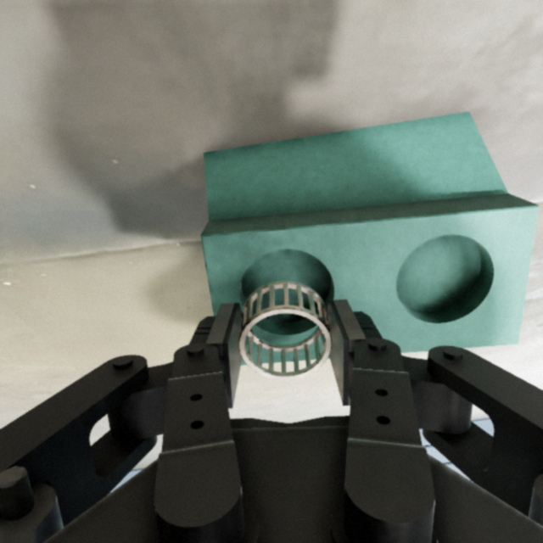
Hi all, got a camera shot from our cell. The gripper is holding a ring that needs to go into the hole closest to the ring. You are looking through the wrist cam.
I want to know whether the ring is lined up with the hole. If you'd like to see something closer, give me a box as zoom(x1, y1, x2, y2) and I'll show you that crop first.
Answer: zoom(200, 160, 410, 370)
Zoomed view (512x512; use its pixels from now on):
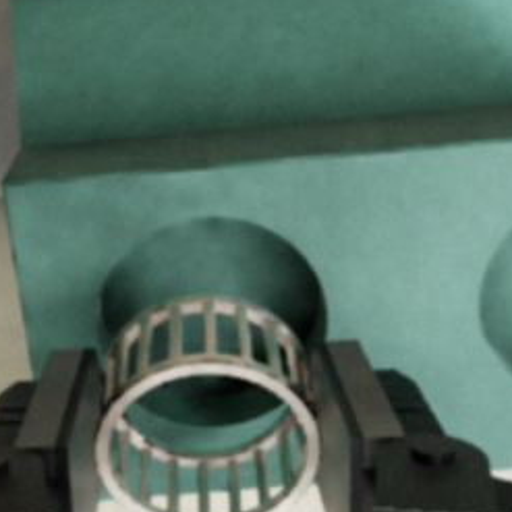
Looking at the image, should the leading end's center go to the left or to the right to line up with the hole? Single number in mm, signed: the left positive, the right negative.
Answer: -1.6
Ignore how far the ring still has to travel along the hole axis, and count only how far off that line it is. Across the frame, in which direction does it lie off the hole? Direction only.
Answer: left
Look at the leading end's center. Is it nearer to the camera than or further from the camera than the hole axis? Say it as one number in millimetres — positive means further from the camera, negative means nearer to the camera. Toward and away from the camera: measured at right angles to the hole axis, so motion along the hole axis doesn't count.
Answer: 6.1
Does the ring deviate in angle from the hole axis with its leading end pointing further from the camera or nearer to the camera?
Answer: Nearer
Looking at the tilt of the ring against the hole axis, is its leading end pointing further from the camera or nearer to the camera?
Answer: Nearer
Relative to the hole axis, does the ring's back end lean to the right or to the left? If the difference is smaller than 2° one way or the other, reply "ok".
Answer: ok
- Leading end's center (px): (204, 380)
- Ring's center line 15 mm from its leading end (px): (207, 441)
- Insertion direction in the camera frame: [0.00, -0.38, 0.93]
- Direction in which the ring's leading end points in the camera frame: [0.00, -0.51, 0.86]
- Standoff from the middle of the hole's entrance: 7.3 mm
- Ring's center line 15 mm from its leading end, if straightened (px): (207, 429)
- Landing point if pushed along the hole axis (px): (203, 359)
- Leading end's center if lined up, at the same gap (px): (213, 345)
